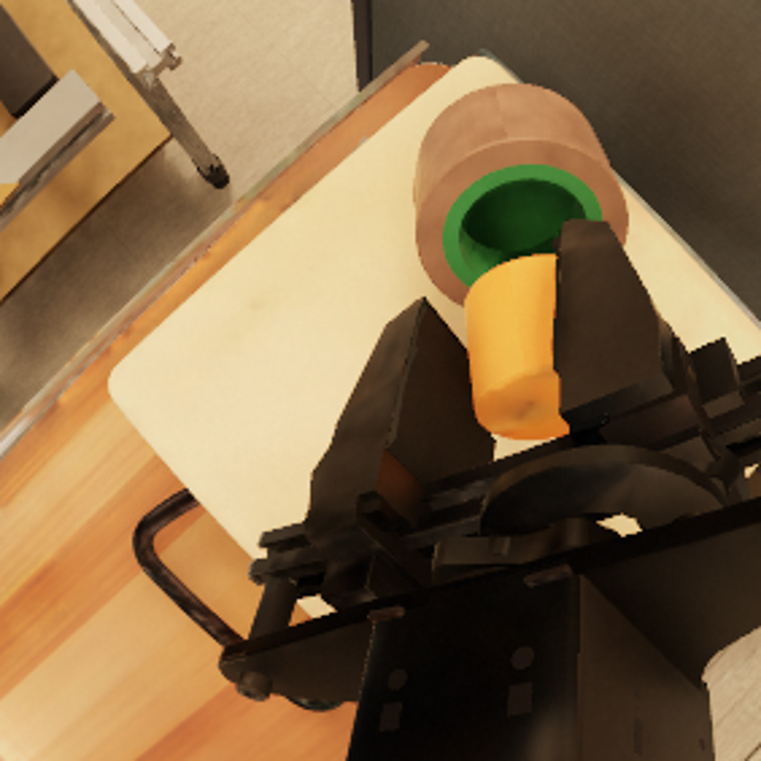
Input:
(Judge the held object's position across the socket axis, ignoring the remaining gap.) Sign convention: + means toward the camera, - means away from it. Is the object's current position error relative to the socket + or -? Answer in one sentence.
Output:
The error is -.
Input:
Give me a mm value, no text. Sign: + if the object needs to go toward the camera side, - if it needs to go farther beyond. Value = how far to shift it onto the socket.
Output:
2.6
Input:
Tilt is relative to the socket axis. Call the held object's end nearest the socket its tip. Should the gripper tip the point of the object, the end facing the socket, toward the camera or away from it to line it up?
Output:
Away from it
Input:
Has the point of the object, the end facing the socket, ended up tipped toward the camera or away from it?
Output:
Toward the camera
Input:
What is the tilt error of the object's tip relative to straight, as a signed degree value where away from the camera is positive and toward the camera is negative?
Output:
-14°
